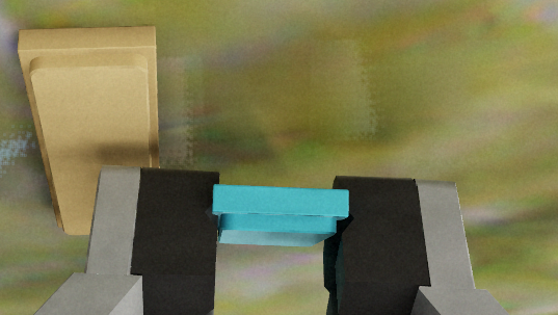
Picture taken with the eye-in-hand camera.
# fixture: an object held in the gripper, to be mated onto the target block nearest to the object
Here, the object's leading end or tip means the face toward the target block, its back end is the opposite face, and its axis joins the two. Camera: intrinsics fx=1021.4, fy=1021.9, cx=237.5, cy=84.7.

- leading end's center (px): (272, 199)
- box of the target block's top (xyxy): [25, 66, 155, 236]
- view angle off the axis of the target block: 62 deg
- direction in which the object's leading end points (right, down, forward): [0.04, -0.98, 0.21]
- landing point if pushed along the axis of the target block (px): (268, 155)
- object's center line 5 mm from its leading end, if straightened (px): (275, 234)
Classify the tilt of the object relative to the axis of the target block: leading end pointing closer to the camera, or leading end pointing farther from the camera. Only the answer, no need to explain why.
closer
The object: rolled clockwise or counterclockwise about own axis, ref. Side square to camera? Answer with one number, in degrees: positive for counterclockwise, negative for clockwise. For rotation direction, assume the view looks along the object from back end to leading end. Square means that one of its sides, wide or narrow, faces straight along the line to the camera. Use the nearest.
-4
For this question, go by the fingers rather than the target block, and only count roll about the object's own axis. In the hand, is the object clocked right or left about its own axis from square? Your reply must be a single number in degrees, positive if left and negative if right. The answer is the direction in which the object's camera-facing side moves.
0
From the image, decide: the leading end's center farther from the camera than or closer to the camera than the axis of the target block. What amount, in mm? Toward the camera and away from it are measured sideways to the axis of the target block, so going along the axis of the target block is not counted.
0.3 mm farther
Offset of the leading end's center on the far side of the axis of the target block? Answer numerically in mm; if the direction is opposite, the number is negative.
0.3
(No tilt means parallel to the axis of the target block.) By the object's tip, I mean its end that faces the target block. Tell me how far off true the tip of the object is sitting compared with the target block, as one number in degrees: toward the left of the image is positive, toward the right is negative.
-6°
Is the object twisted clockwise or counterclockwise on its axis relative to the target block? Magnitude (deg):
1 deg counterclockwise
